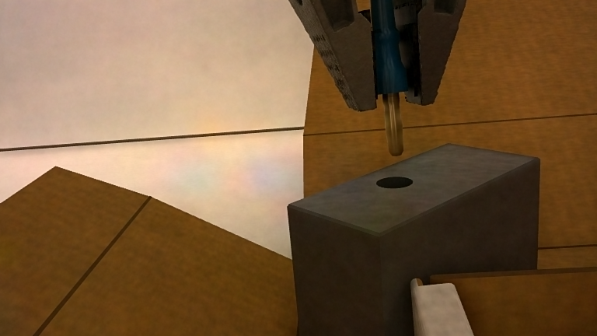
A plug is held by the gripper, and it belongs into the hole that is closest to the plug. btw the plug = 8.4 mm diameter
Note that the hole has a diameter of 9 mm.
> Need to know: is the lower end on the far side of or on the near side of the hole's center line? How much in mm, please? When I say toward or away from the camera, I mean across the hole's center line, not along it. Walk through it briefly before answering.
Lower end at [396, 156], hole at [394, 182]
Gap along the axis ≈ 7.2 mm
Pushed straight in, it lands at [397, 184]
Its miss has a component of 2.2 px to the near side
Scale that way ≈ 1.32 px/mm
Offset = 2.2 / 1.32 = 1.7 mm
Answer: 1.7 mm to the near side
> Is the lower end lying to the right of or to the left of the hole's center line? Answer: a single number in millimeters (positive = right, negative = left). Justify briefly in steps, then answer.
Lower end at [396, 156], hole at [394, 182]
Gap along the axis ≈ 7.2 mm
Pushed straight in, it lands at [397, 184]
Its miss has a component of 3.3 px right
Scale that way ≈ 4.12 px/mm
Offset = 3.3 / 4.12 = 0.8 mm
Answer: +0.8
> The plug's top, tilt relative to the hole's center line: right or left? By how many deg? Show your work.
Lower end at [396, 156]
30 mm back along its center line: [384, 29]
If it were straight, that would be at [391, 29]
The difference has a component of 7.4 px left
At about 4.39 px/mm, that's 7.4 / 4.39 = 1.7 mm
Its top leans asin(1.7 / 30) = 3° that way, so its lower end points right
Answer: 3 degrees left
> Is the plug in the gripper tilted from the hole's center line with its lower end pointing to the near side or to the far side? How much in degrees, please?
9 degrees to the near side
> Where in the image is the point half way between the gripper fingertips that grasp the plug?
[389, 78]
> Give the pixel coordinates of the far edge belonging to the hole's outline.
[394, 176]
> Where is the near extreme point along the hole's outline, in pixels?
[394, 188]
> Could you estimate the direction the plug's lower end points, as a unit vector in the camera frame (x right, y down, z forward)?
[0.12, 0.99, 0.12]
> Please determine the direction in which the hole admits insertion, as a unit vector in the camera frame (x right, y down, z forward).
[0.09, 0.95, 0.29]
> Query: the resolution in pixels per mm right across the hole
4.1
